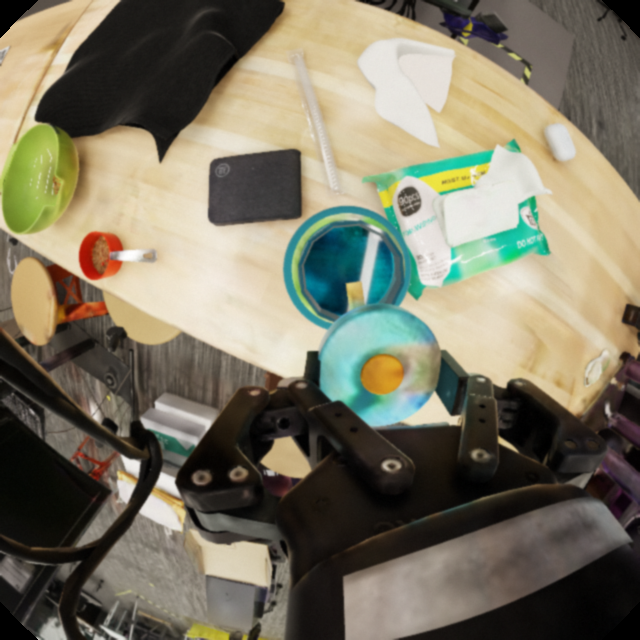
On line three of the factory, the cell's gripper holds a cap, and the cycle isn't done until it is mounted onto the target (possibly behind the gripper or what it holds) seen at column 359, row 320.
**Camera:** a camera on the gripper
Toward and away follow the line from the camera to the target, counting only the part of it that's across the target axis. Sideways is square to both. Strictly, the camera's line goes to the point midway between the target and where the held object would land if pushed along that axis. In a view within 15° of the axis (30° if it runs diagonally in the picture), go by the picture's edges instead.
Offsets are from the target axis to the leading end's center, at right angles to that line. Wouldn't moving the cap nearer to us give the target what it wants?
Yes
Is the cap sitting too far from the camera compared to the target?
Yes
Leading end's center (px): [376, 362]
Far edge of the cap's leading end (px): [396, 409]
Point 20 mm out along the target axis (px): [363, 330]
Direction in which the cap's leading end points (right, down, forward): [0.01, -0.21, 0.98]
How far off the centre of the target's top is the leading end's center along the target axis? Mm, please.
Hard to tell from nearly end-on: roughly 0 to 13 mm. A side view would help.
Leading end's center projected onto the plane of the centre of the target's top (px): [375, 358]
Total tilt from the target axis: 2 deg
